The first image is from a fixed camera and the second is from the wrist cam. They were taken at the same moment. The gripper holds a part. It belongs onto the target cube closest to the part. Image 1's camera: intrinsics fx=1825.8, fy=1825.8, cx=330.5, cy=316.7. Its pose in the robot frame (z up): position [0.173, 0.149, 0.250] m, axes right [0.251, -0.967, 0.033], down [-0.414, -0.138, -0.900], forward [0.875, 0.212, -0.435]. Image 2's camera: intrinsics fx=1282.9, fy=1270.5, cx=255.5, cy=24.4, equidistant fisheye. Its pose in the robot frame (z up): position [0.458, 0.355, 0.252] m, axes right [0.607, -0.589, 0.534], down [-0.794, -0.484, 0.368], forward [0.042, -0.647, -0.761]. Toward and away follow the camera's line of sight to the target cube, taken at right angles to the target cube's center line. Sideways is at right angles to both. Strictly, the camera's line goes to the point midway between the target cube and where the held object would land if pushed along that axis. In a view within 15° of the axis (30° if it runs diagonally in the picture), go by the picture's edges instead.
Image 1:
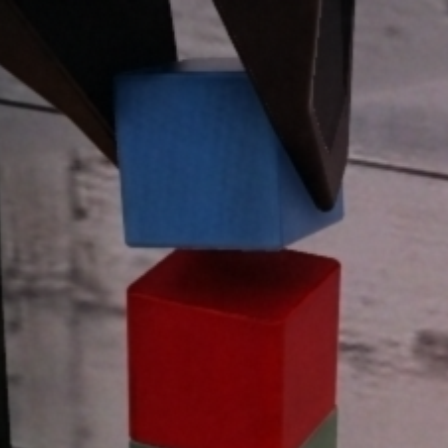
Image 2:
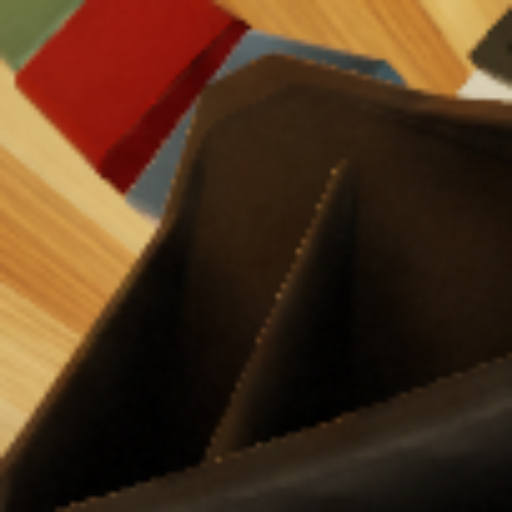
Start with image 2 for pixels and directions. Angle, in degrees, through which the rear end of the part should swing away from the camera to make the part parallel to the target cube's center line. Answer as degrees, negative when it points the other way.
+9.0

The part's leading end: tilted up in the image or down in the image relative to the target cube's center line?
down

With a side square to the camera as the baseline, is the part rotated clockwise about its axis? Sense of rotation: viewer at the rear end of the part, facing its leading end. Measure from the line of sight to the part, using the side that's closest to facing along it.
yes

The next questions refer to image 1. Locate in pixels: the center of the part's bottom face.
(237, 234)

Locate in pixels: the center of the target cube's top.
(235, 273)

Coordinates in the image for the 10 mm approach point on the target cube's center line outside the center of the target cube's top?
(236, 220)

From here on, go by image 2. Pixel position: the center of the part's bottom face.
(250, 170)

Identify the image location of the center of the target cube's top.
(221, 147)

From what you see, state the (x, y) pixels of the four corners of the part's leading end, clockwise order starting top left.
(247, 24), (367, 145), (253, 308), (118, 198)

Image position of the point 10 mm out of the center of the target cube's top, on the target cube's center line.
(259, 179)

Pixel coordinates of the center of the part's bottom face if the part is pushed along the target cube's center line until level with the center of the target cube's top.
(222, 147)

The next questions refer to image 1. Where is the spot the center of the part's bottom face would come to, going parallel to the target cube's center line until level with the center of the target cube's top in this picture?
(236, 273)
